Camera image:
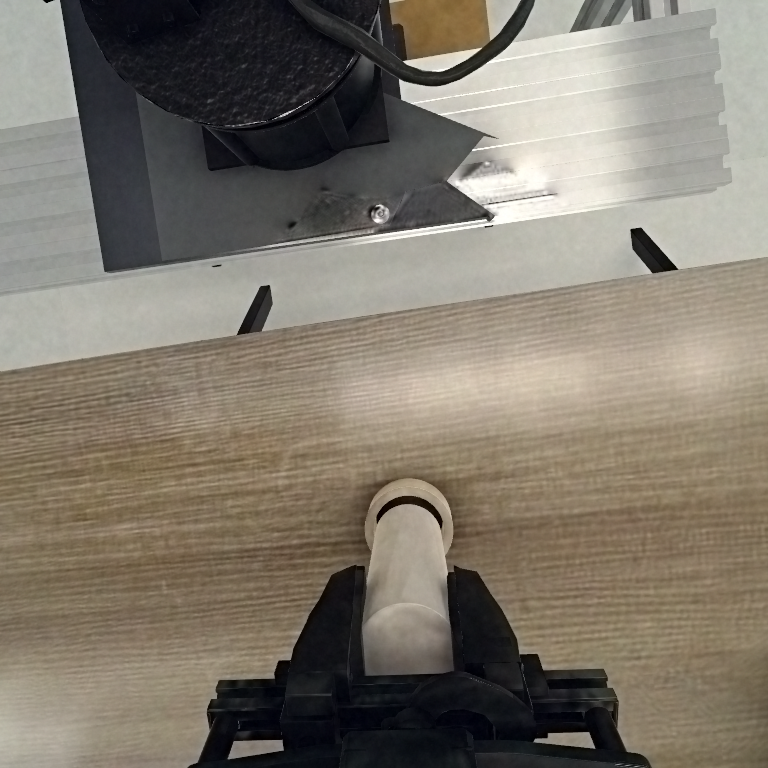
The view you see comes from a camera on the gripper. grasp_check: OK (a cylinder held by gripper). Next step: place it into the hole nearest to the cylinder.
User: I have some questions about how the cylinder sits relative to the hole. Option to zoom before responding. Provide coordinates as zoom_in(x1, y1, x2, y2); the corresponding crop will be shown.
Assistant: zoom_in(280, 410, 540, 670)
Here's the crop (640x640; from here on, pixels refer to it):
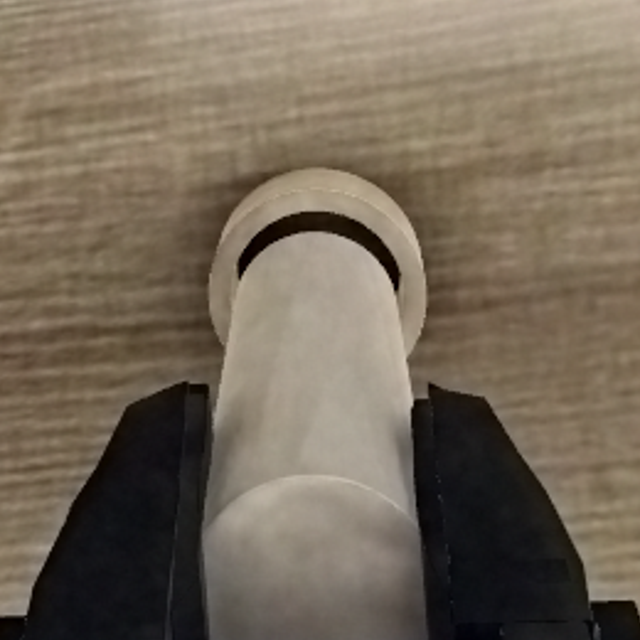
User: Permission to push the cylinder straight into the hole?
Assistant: Yes. It's lined up and straight, so push it straight in.
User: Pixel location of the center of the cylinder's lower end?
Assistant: [315, 310]
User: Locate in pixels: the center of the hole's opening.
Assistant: [317, 296]
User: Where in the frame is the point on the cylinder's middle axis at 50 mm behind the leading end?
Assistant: [315, 434]
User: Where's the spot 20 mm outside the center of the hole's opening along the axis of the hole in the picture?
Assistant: [314, 336]
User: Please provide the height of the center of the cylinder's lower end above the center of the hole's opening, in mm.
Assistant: 7.9 mm
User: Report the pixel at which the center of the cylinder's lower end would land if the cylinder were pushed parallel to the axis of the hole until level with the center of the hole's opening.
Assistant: [316, 295]
